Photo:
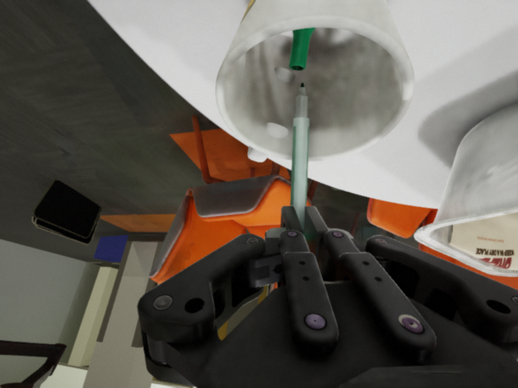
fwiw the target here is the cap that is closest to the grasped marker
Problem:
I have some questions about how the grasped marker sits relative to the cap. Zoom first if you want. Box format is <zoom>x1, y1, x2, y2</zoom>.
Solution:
<zoom>250, 60, 350, 160</zoom>
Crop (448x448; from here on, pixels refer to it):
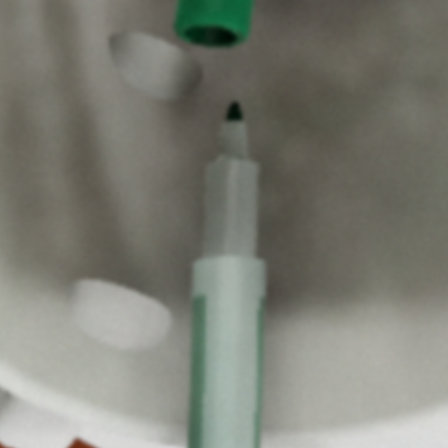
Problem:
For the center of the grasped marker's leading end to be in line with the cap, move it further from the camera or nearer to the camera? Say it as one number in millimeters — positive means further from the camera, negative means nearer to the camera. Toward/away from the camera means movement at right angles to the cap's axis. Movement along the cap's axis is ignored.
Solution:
0.1
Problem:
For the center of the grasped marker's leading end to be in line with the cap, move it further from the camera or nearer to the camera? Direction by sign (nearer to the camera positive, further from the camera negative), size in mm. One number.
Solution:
-0.1
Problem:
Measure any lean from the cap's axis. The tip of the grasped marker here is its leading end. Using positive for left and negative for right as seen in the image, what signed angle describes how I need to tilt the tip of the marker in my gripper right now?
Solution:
-6°
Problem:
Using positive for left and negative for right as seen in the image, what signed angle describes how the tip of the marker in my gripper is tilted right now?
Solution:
6°
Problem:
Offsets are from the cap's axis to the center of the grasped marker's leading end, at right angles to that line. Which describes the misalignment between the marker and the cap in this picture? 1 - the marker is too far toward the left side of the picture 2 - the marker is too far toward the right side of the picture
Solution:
2
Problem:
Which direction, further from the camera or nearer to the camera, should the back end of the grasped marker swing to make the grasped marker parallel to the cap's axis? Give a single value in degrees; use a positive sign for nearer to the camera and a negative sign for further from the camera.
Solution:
-2
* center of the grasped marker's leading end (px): (234, 101)
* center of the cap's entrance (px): (210, 35)
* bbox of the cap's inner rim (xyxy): [184, 25, 237, 44]
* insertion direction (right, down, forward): [0.13, -0.98, -0.13]
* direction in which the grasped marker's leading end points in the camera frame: [0.02, -1.00, -0.09]
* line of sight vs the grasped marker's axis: 73°
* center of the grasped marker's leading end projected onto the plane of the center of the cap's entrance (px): (243, 38)
